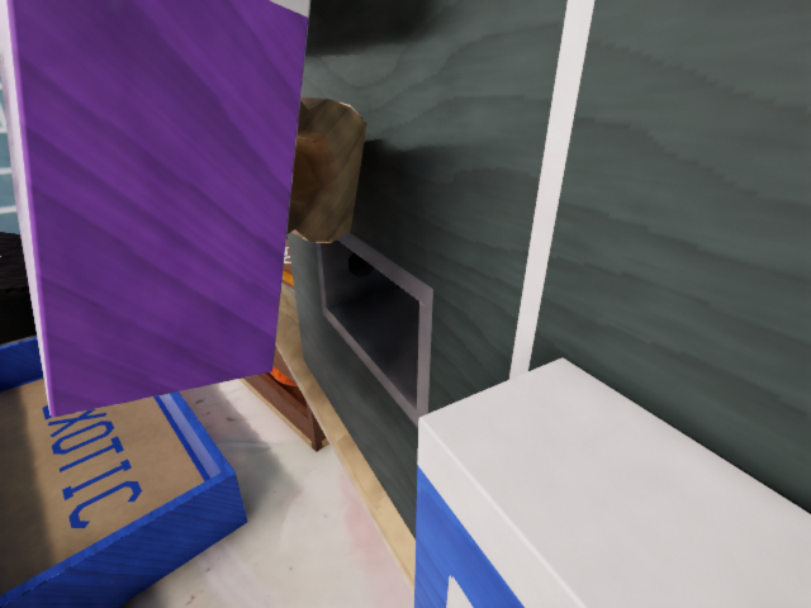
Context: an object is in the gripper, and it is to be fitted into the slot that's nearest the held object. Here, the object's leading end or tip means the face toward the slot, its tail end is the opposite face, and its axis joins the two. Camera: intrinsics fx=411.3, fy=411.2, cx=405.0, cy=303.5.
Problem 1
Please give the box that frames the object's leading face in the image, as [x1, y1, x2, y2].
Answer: [248, 104, 371, 236]
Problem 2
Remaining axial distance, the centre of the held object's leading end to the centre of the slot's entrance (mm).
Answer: 7.7 mm
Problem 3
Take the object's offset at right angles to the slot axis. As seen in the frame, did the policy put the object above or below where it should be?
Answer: Above
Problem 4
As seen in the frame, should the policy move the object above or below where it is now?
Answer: Below
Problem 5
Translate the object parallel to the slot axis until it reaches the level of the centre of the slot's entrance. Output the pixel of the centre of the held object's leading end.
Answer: [338, 157]
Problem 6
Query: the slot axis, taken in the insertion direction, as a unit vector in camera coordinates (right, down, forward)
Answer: [0.86, -0.23, 0.45]
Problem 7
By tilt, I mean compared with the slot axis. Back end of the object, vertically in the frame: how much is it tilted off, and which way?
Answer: 9°, up
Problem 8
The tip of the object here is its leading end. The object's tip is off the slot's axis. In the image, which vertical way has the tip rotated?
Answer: Down
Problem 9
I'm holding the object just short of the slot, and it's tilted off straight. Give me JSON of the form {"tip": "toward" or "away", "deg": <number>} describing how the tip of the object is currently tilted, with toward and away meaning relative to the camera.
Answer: {"tip": "away", "deg": 15}
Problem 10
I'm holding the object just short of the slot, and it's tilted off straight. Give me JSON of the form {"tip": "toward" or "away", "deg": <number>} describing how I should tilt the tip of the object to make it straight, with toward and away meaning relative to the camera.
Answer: {"tip": "toward", "deg": 15}
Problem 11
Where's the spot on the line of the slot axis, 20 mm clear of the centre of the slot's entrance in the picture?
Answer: [258, 331]
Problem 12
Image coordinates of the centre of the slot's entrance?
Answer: [361, 305]
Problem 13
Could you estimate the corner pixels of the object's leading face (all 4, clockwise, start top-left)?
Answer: [254, 104], [371, 119], [353, 236], [248, 188]
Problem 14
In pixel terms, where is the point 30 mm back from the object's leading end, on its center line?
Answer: [75, 125]
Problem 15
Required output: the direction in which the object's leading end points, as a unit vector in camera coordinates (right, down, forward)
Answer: [0.73, -0.09, 0.68]
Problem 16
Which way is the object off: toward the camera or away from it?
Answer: Toward the camera, 2.8 mm.
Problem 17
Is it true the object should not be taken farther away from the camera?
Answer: No
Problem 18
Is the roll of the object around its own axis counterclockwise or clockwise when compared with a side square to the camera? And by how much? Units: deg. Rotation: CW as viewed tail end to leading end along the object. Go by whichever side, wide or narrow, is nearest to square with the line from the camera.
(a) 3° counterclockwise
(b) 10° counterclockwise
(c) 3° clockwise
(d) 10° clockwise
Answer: c
